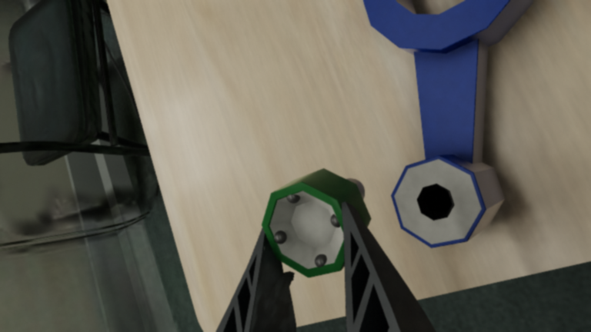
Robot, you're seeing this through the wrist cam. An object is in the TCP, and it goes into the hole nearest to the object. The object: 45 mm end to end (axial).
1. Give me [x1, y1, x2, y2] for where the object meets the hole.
[260, 50, 490, 280]
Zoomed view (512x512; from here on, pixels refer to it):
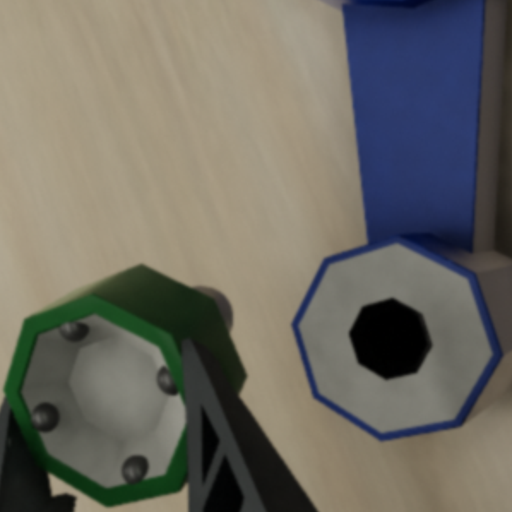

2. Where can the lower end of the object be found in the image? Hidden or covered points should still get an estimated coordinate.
[208, 311]

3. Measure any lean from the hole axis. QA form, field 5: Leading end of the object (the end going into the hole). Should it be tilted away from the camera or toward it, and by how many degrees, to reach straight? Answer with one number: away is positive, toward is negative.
-4.9°

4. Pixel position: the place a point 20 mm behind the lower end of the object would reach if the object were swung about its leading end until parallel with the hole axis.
[149, 322]

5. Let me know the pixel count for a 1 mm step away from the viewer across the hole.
5.4

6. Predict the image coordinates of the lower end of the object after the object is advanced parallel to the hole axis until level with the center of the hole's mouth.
[259, 302]

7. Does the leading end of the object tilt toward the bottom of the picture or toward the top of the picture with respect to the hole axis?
up

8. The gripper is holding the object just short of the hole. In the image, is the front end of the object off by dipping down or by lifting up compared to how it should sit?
up

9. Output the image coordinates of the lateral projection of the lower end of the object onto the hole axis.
[347, 353]

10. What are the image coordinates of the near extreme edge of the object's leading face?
[233, 304]

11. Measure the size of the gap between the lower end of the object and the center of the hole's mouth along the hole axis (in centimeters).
2.14

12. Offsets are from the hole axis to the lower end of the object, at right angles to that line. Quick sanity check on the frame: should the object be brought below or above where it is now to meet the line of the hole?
Below

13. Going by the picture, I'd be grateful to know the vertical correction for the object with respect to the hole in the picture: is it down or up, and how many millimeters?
Down, 12.8 mm

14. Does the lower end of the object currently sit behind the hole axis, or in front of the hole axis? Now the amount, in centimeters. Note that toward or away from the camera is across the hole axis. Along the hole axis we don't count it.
2.35 cm behind

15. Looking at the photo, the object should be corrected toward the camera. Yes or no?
Yes

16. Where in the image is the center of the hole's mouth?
[389, 339]

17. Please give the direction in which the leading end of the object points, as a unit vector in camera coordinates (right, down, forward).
[0.46, -0.24, 0.85]

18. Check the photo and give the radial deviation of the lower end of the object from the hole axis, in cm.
2.68
